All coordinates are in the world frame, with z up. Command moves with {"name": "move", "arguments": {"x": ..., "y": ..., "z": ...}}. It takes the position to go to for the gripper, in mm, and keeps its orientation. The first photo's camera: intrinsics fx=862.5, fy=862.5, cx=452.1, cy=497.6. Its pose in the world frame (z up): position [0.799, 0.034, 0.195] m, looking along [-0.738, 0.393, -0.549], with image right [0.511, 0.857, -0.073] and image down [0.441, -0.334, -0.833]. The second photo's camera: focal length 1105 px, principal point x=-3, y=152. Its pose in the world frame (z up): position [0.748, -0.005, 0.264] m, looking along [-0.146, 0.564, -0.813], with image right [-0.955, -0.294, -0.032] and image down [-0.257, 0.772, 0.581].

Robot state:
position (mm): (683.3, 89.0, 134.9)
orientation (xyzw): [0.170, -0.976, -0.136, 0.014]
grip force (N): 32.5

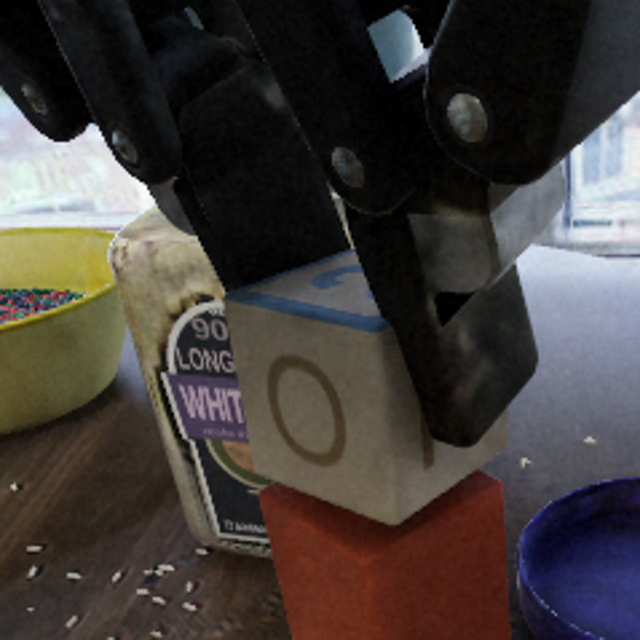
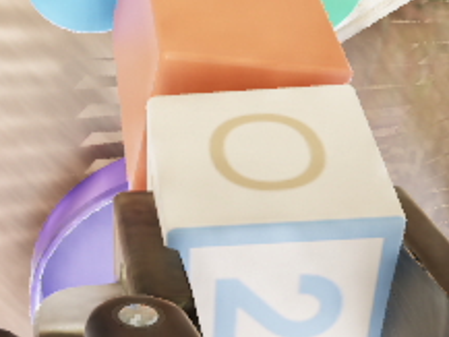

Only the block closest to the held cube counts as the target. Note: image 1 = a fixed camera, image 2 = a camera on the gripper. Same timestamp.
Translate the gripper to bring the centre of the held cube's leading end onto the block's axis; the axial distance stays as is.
{"name": "move", "arguments": {"x": 685.1, "y": 86.7, "z": 134.9}}
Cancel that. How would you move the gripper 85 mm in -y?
{"name": "move", "arguments": {"x": 683.3, "y": 4.0, "z": 134.9}}
